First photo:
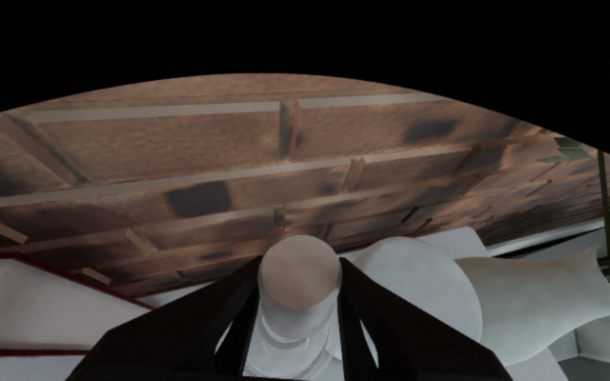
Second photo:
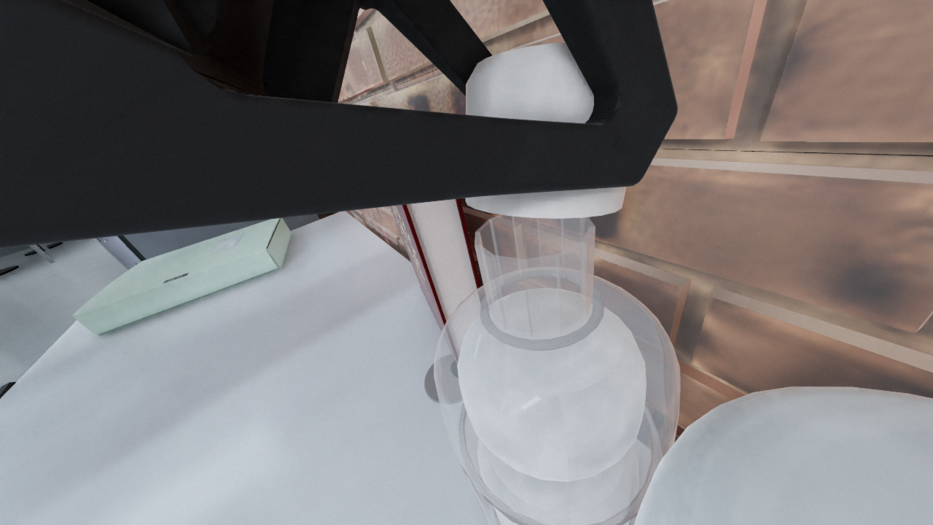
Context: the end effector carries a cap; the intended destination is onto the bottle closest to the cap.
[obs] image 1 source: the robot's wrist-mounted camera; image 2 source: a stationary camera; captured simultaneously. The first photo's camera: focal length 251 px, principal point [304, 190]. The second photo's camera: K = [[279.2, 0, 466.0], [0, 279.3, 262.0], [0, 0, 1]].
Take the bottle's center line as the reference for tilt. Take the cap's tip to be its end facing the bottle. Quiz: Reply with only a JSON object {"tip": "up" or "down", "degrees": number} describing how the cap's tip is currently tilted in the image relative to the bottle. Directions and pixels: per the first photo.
{"tip": "down", "degrees": 14}
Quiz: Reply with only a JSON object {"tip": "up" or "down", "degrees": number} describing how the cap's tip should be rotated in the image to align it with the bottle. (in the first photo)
{"tip": "up", "degrees": 14}
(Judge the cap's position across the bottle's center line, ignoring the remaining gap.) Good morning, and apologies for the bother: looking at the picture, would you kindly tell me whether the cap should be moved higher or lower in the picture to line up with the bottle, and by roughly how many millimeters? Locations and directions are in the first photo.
Lower, by 2 mm
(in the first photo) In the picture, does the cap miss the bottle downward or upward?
It misses upward in the picture.
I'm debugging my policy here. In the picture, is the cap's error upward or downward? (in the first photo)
Upward
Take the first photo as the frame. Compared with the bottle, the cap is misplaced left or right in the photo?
Right
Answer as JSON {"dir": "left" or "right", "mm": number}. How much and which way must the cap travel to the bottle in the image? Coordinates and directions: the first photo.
{"dir": "left", "mm": 2}
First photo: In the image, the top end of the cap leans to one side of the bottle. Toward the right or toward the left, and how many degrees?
Toward the left, 4°
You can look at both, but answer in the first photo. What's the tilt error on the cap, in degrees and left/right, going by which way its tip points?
4° right
